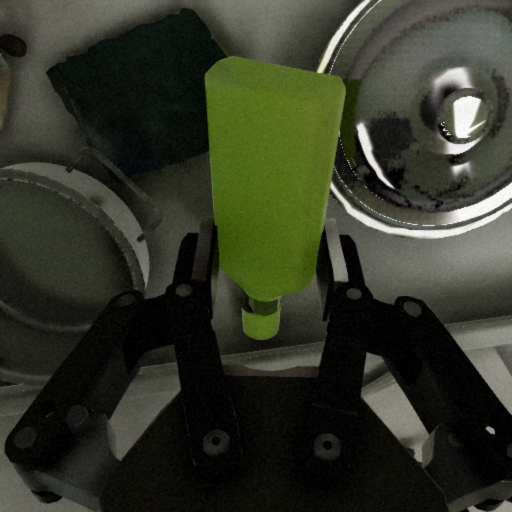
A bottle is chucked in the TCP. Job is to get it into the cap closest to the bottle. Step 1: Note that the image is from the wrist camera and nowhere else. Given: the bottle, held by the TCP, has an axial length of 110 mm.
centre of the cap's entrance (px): (261, 302)
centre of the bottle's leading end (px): (264, 303)
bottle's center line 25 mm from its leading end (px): (266, 267)
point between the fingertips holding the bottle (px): (267, 229)
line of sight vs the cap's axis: 48 degrees
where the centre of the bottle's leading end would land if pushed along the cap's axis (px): (264, 310)
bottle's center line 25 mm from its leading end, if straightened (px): (265, 260)
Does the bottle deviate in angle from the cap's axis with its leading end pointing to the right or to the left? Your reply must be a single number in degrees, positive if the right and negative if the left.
-1
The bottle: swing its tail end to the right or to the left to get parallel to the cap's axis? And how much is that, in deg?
1 degree left
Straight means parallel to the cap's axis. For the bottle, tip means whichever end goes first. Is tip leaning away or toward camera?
away
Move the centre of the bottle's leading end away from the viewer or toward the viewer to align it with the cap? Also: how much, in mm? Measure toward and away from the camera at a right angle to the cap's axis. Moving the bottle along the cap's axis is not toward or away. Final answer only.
6 mm away
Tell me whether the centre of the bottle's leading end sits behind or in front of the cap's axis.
in front
